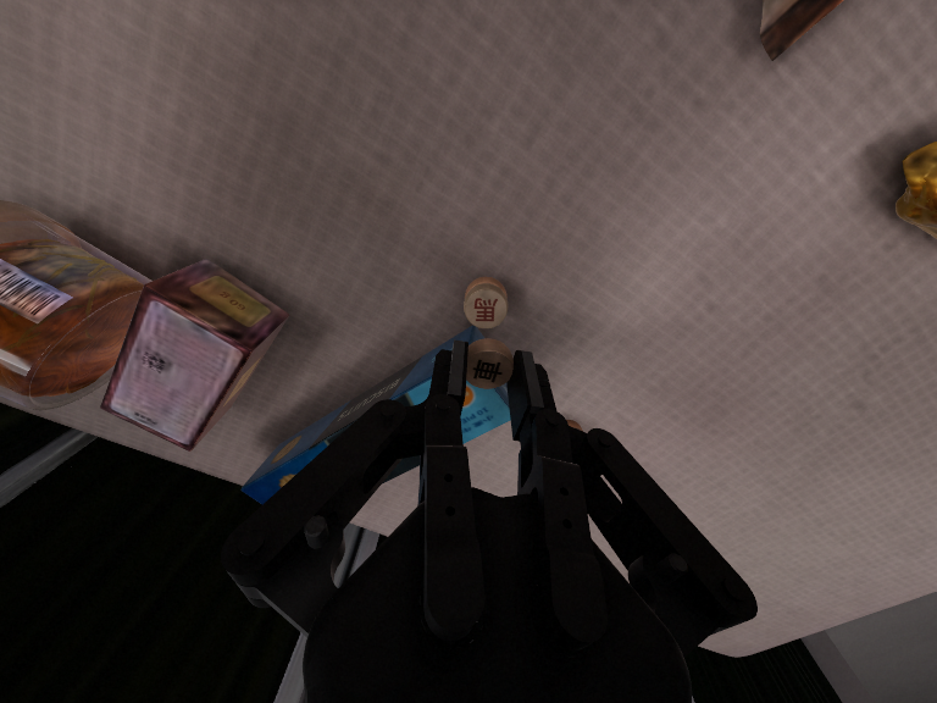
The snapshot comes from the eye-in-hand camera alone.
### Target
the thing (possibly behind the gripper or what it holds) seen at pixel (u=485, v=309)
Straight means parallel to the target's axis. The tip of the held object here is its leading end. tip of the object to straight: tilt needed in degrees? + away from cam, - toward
+7°

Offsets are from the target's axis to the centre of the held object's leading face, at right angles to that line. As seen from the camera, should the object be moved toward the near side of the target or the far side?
near

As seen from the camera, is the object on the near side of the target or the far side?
far

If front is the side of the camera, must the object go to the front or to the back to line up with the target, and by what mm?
To the front, 12.9 mm.
